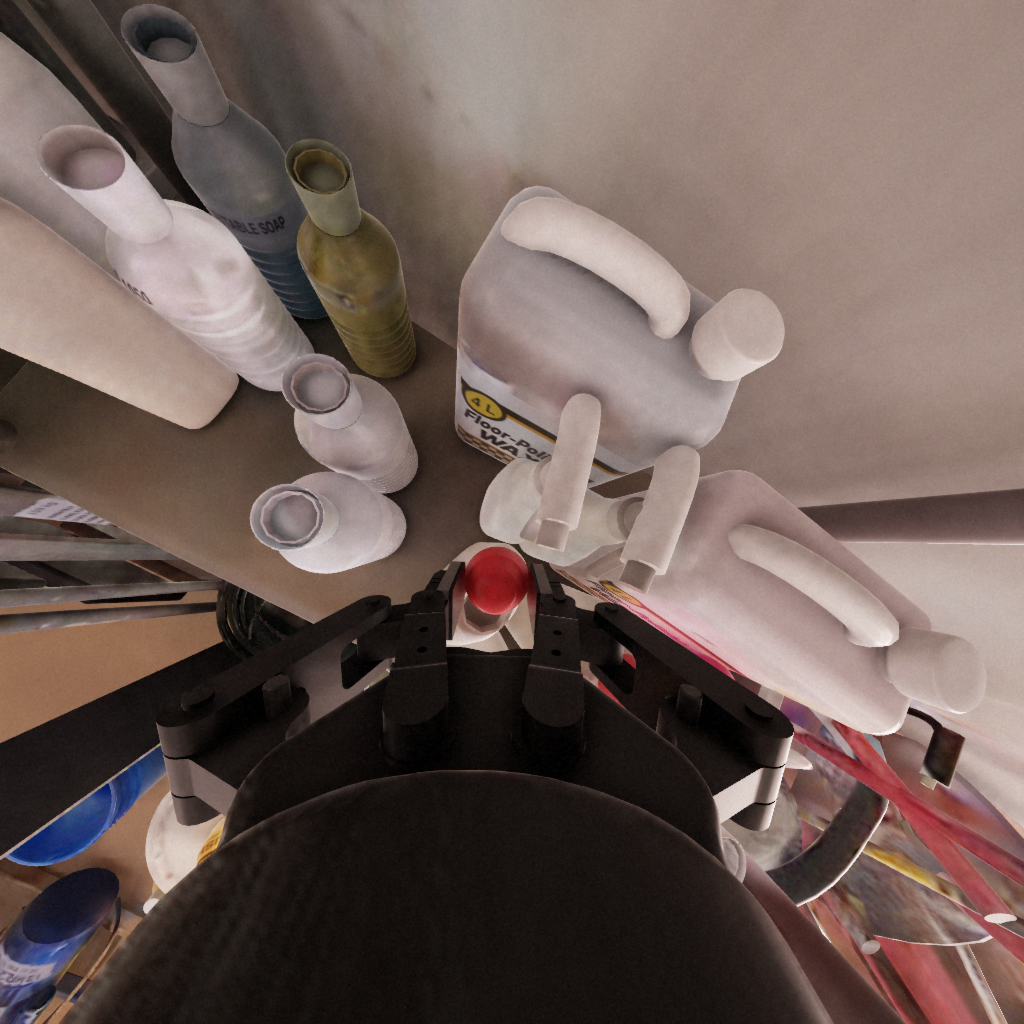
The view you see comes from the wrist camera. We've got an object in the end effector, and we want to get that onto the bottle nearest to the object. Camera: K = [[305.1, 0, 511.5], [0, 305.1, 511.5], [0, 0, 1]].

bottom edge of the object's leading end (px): (496, 612)

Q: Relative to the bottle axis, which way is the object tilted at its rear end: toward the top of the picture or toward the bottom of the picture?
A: down

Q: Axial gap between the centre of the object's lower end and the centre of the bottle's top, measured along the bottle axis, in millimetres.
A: Can't tell exactly from nearly end-on: roughly 3 to 22 mm. A look from the side would settle it.
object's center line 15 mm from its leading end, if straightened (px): (501, 583)

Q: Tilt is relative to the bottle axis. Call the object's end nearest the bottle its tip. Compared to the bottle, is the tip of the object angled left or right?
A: Right.

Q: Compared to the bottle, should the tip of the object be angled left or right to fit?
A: Left.
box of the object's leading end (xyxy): [464, 546, 529, 611]
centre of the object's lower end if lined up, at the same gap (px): (488, 613)
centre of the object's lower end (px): (496, 579)

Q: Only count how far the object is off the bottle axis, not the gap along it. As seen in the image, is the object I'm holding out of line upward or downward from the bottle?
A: upward

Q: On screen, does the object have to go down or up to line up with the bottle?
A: Down
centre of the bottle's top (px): (486, 609)
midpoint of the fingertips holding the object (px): (496, 585)
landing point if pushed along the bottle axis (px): (494, 576)
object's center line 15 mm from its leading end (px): (496, 585)
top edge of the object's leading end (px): (496, 546)

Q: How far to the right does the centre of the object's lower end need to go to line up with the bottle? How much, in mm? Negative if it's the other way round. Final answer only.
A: -4.4

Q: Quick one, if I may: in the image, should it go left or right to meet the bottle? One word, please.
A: left
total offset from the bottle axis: 18.3 mm
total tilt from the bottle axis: 11 deg
